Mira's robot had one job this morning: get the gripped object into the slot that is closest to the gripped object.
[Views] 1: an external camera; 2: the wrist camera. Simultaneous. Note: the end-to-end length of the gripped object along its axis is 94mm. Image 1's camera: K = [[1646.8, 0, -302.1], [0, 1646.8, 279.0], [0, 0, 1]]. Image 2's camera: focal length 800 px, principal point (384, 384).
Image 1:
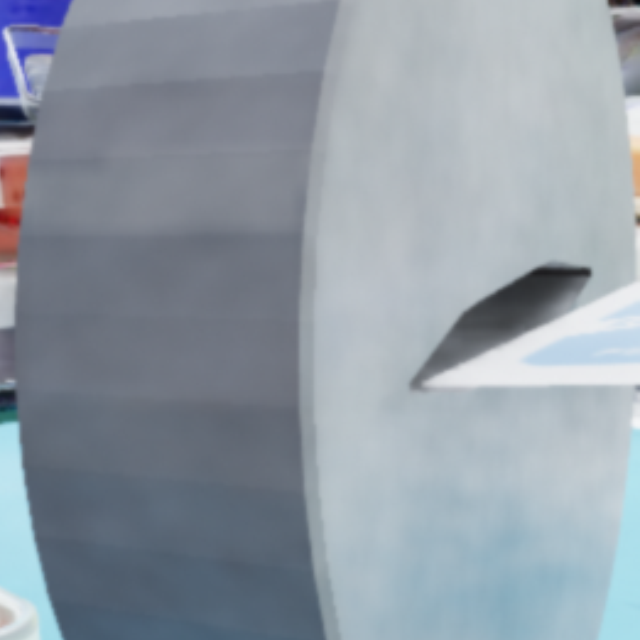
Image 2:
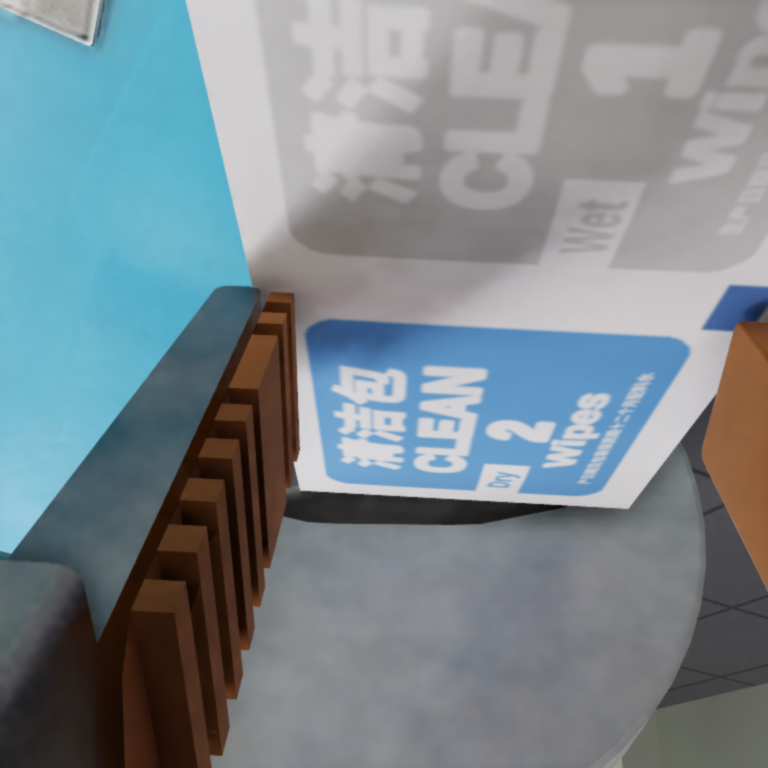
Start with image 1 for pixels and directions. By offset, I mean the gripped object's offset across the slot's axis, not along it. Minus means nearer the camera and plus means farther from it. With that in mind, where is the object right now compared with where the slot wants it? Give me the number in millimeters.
-10.4 mm
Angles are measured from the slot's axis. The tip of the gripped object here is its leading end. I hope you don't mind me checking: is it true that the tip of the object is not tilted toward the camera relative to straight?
Yes
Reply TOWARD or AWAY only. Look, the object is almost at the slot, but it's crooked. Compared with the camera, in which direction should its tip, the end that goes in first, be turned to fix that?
TOWARD
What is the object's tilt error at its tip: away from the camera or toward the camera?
The tip is off by 8° away from the camera.
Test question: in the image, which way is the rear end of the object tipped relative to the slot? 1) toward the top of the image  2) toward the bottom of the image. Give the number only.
1
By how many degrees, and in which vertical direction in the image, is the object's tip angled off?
4° down
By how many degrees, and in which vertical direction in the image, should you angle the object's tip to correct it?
4° up
